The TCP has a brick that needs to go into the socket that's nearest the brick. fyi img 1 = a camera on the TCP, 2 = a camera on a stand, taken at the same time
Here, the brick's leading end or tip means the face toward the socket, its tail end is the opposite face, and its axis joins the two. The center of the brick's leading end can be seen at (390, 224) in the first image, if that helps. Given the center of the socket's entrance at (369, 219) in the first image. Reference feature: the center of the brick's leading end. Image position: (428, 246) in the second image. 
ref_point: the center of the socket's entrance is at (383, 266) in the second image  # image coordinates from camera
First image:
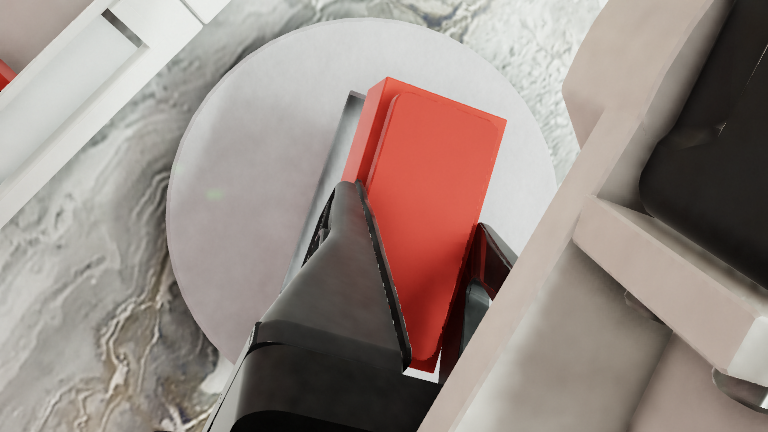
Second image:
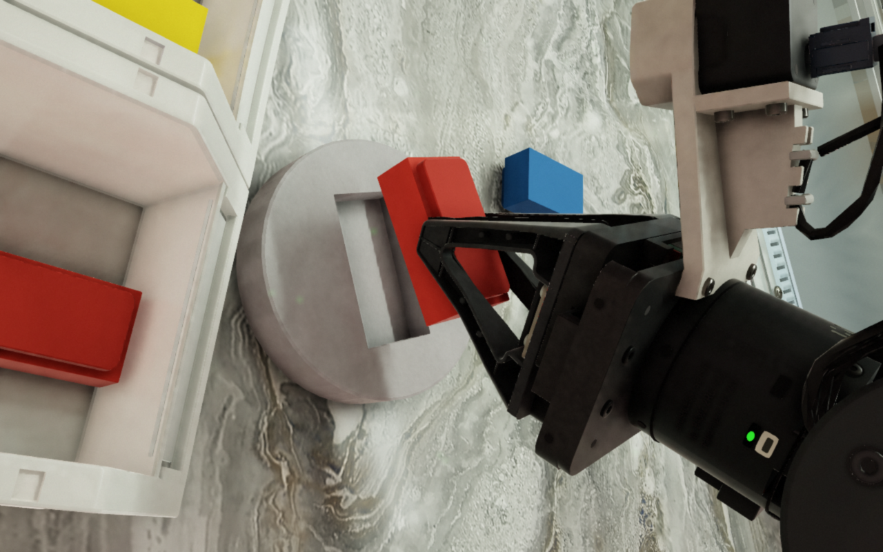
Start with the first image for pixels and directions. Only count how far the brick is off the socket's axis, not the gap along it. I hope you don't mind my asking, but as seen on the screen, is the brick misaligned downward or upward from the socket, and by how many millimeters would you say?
Upward, 1 mm

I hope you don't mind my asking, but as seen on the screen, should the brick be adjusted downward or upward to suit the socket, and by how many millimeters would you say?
Downward, 1 mm

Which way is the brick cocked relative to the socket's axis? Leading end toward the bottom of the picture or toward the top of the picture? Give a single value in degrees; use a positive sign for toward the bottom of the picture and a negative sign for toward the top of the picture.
4.9

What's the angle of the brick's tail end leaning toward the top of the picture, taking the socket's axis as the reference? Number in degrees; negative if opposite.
4.9

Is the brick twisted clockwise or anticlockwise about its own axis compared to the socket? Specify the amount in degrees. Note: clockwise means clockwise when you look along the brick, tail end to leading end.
Anticlockwise, 1.4°

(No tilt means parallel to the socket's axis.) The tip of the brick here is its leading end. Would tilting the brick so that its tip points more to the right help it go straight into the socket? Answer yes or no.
yes

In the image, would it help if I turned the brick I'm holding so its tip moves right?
Yes
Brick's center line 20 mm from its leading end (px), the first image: (411, 226)
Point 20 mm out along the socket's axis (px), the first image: (378, 226)
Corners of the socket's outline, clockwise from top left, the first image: (350, 89), (463, 131), (388, 344), (274, 308)
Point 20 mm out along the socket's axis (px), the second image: (411, 256)
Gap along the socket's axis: 0.031 m
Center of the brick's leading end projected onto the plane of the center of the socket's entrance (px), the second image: (384, 261)
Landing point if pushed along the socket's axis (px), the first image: (374, 214)

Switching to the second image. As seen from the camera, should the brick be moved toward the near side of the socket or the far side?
near

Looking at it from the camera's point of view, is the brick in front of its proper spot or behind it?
behind
